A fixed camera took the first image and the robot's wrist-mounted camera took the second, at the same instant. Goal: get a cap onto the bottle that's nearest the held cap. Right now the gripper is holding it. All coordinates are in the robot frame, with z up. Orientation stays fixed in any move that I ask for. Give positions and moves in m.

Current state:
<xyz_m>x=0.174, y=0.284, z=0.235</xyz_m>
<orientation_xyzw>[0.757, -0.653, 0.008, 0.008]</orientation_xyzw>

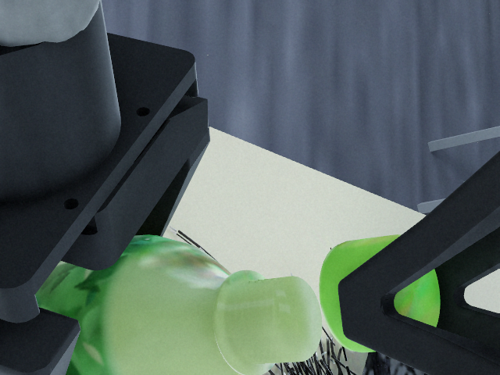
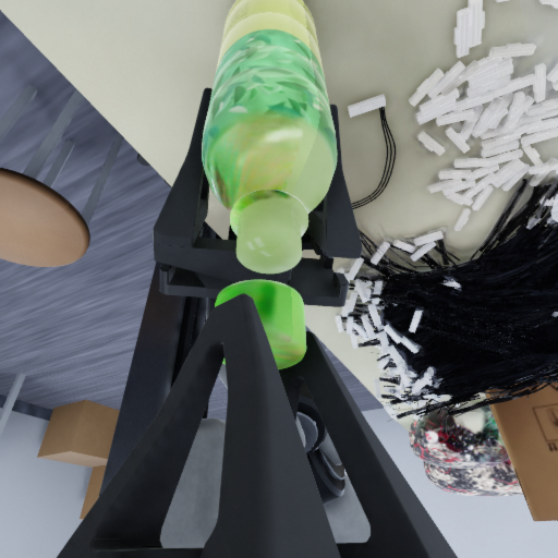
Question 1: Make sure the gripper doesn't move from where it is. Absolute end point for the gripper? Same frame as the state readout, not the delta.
x=0.174, y=0.284, z=0.235

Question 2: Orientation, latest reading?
[0.757, -0.653, 0.008, 0.008]

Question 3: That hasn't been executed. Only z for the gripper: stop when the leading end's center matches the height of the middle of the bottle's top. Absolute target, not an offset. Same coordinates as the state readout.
x=0.174, y=0.284, z=0.215
